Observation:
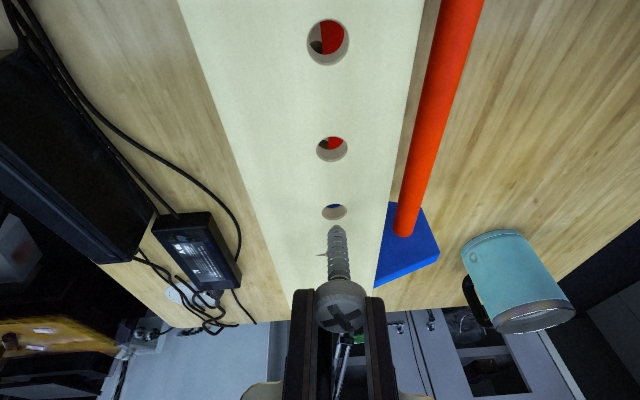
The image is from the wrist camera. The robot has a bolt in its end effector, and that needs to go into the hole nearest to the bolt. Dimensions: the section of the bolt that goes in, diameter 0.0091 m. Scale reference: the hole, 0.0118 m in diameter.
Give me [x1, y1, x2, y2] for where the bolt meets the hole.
[280, 180, 410, 310]
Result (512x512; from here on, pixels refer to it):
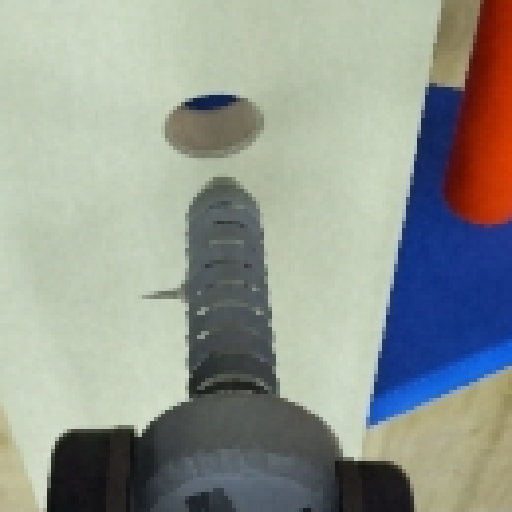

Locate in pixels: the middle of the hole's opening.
(213, 127)

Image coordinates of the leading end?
(222, 194)

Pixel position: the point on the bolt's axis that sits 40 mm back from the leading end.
(236, 450)

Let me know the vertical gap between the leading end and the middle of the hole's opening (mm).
11 mm

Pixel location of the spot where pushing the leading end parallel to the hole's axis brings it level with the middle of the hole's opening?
(213, 126)

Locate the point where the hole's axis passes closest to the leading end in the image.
(222, 195)

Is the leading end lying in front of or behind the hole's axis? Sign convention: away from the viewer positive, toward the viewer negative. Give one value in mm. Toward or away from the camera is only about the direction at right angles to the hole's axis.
0

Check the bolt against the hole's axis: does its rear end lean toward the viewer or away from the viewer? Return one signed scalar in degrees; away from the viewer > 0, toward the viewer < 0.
-17

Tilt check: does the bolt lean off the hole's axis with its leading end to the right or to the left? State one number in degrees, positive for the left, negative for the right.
-3

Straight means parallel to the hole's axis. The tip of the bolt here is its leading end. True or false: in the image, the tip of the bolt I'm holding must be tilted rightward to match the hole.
False
